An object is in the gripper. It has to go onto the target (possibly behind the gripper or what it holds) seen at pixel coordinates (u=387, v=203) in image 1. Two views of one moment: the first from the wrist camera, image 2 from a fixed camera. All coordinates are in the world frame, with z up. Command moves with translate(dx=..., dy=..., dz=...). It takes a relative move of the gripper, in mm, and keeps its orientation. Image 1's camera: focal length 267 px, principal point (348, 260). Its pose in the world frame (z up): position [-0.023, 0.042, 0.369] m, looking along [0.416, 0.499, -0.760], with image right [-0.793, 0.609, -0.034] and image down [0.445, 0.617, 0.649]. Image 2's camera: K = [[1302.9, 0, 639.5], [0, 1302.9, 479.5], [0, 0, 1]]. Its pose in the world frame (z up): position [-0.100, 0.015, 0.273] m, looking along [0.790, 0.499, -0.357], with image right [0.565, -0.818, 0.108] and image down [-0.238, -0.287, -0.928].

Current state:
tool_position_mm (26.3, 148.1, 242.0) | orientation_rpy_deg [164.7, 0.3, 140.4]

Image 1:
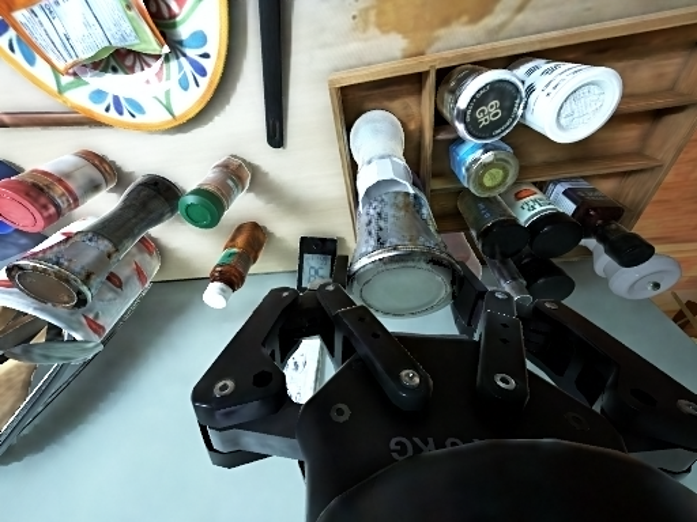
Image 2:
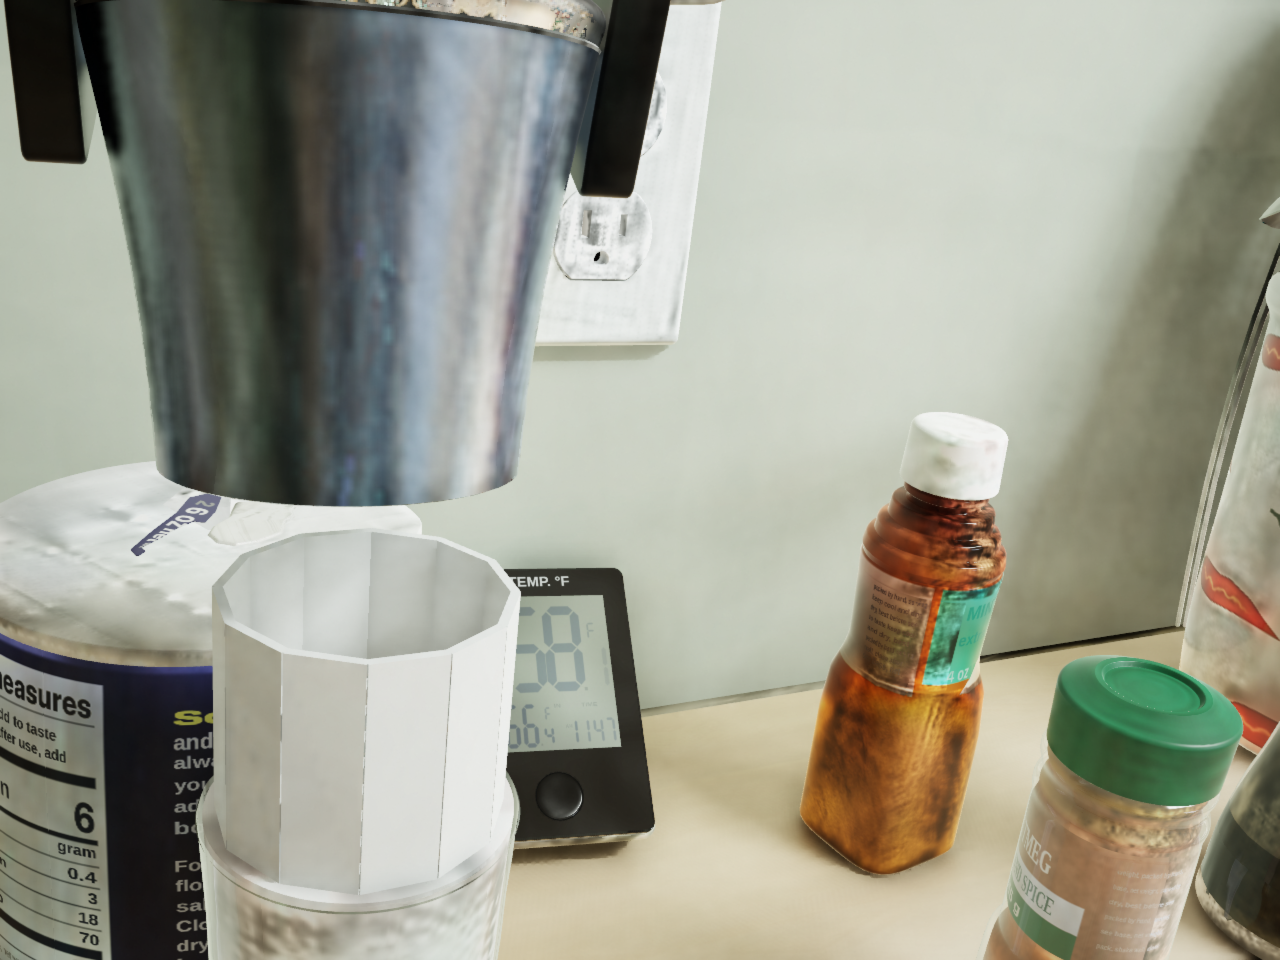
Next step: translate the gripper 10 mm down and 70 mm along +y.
translate(dx=0.0, dy=70.0, dz=-10.0)
